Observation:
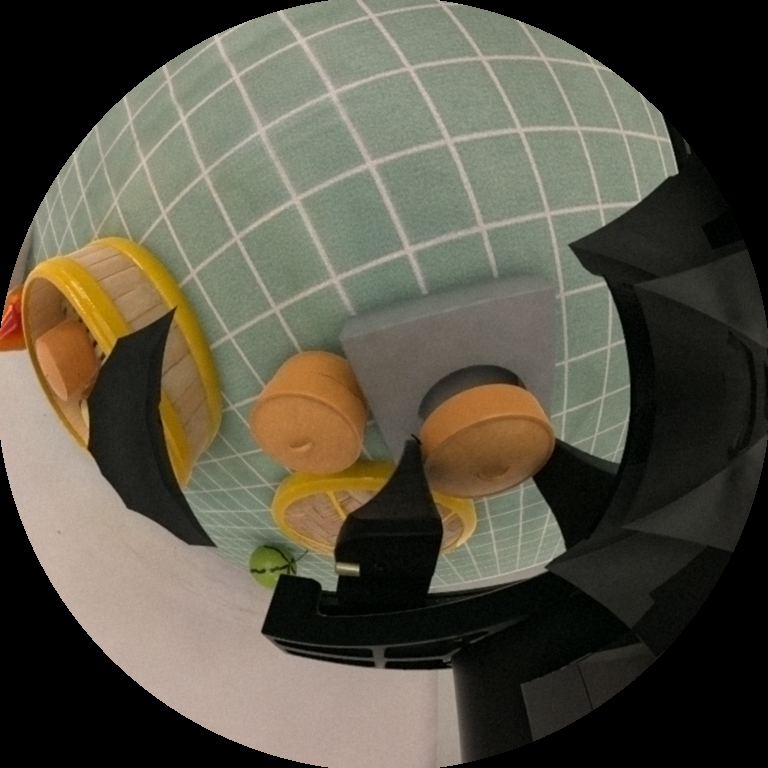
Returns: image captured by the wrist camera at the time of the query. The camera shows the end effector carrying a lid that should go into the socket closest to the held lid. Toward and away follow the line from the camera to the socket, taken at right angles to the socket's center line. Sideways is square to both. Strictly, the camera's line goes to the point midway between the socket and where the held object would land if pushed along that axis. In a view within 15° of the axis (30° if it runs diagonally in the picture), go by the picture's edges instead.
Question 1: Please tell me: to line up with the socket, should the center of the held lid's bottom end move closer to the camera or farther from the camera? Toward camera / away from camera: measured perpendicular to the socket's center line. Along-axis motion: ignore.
farther

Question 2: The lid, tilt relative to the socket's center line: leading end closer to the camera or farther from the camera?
closer

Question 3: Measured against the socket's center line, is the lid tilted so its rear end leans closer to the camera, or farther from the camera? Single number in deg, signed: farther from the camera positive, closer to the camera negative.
3
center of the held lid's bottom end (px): (482, 435)
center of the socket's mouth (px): (474, 414)
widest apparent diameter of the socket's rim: 114 px
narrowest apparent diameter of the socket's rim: 84 px
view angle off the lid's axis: 52°
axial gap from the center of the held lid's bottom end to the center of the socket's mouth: 1.91 cm
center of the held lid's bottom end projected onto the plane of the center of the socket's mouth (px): (474, 409)
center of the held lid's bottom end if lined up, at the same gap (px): (483, 440)
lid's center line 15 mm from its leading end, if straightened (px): (489, 459)
